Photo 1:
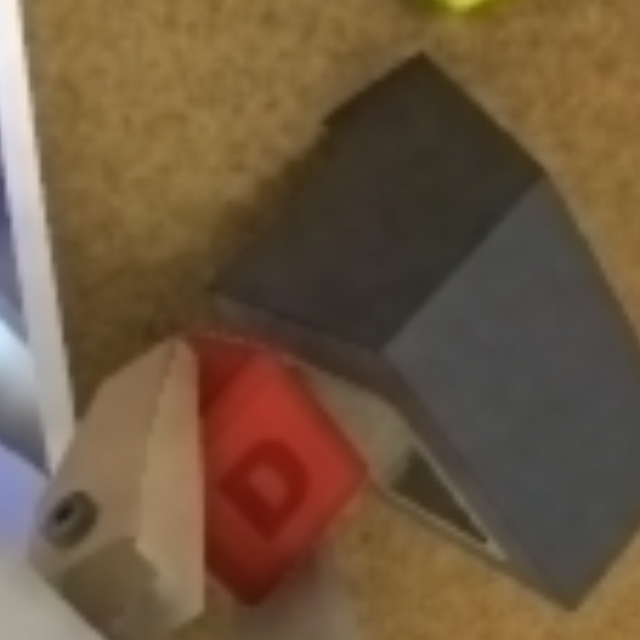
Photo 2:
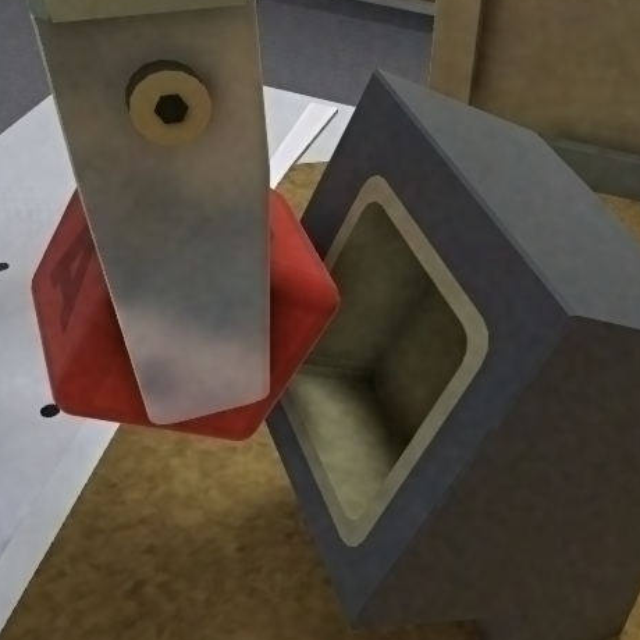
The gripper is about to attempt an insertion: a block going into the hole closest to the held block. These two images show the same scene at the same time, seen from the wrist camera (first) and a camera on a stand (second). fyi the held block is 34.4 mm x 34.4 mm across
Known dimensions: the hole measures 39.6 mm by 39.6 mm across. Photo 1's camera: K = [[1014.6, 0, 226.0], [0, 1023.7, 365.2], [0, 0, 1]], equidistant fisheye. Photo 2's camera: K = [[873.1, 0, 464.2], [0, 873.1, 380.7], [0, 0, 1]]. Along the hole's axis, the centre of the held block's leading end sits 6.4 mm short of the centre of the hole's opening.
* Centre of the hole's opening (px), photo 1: [384, 452]
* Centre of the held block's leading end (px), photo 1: [280, 394]
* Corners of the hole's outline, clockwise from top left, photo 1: [277, 358], [387, 408], [495, 550], [381, 485]
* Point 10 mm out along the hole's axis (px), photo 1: [348, 490]
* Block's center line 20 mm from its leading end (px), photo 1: [209, 474]
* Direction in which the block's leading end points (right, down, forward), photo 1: [0.66, -0.71, 0.25]
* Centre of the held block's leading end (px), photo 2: [271, 317]
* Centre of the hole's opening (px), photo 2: [362, 357]
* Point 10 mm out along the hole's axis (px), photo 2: [309, 349]
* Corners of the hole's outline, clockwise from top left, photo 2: [372, 191], [475, 343], [352, 529], [278, 367]
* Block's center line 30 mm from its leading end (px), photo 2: [104, 271]
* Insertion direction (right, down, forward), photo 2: [0.76, 0.10, 0.65]
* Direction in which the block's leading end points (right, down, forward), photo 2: [0.71, 0.19, 0.68]
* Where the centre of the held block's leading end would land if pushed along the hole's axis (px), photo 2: [302, 322]
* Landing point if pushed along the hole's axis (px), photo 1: [304, 370]

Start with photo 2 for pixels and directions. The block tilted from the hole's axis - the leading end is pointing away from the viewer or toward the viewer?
Away

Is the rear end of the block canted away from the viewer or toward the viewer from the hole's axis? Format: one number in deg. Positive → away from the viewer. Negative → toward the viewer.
-3

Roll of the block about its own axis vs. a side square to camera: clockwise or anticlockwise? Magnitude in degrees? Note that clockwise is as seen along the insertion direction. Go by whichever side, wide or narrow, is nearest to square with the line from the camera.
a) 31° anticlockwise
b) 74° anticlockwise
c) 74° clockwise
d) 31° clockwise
d

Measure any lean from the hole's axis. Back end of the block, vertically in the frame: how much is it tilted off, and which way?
5°, up

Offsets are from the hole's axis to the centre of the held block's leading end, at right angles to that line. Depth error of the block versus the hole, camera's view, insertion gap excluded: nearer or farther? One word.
farther

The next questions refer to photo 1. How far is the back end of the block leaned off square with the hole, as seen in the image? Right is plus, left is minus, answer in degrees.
3°

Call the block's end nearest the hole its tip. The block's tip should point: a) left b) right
b

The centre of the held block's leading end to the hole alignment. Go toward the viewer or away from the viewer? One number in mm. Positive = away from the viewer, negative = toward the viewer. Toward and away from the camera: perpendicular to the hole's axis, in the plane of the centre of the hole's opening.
3

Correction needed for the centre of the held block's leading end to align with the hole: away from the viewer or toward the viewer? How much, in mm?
Away, 3 mm
